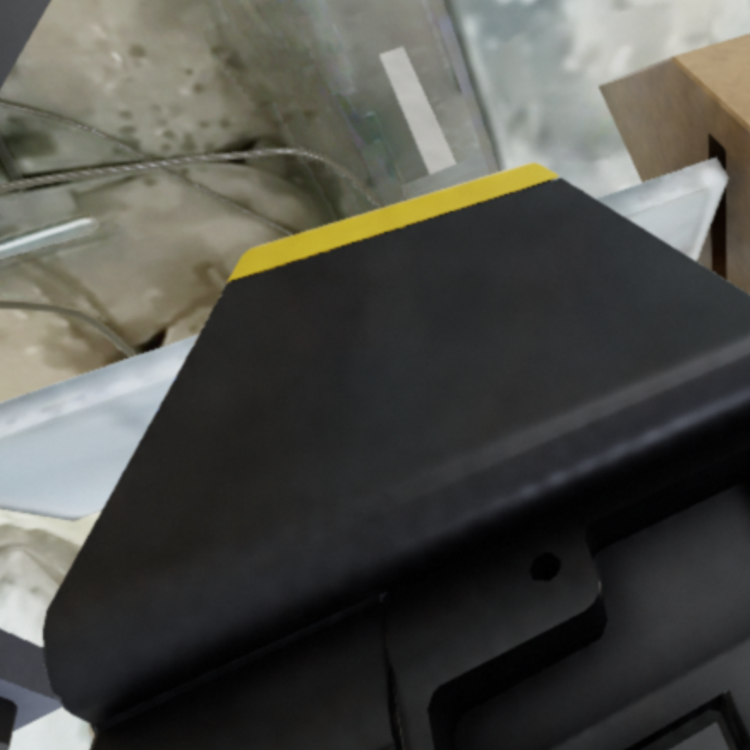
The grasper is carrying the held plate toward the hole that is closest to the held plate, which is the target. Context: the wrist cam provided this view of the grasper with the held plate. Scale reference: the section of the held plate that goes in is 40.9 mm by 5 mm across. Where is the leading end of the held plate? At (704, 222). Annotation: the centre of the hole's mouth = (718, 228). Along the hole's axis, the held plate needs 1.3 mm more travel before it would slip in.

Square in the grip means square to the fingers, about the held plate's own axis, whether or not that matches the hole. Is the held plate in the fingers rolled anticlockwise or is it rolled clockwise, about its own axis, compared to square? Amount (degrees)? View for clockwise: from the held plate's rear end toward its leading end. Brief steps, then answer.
Across its leading end, its midline runs from (699, 212) to (710, 232)
Square in the fingers, that would run from (698, 214) to (710, 230)
So it's rolled about 18° clockwise
Answer: 18 degrees clockwise
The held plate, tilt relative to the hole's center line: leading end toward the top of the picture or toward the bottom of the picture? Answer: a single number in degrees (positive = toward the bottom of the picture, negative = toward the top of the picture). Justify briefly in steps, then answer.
Leading end at (704, 222)
50 mm back along its center line: (460, 313)
If it were straight, that would be at (460, 314)
The difference has a component of 0.8 px toward the top of the picture
At about 5.56 px/mm, that's 0.8 / 5.56 = 0.1 mm
Its rear end leans asin(0.1 / 50) = 0° that way
Answer: 0
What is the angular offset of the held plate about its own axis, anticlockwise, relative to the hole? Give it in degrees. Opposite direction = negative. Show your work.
Across its leading end, its midline runs from (699, 212) to (710, 232)
Matched to the hole, that would run from (698, 215) to (710, 229)
So it's rolled about 22° clockwise
Answer: -22
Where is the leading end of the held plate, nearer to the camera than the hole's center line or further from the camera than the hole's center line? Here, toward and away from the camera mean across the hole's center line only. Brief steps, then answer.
Leading end at (704, 222), hole at (718, 228)
Gap along the axis ≈ 1.3 mm
Pushed straight in, it lands at (710, 220)
Its miss has a component of 4.5 px further from the camera
Scale that way ≈ 1.78 px/mm
Offset = 4.5 / 1.78 = 2.5 mm
Answer: further
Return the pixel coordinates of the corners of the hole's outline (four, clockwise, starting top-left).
(708, 132), (725, 149), (727, 311), (712, 291)
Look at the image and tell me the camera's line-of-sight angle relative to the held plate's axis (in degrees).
70
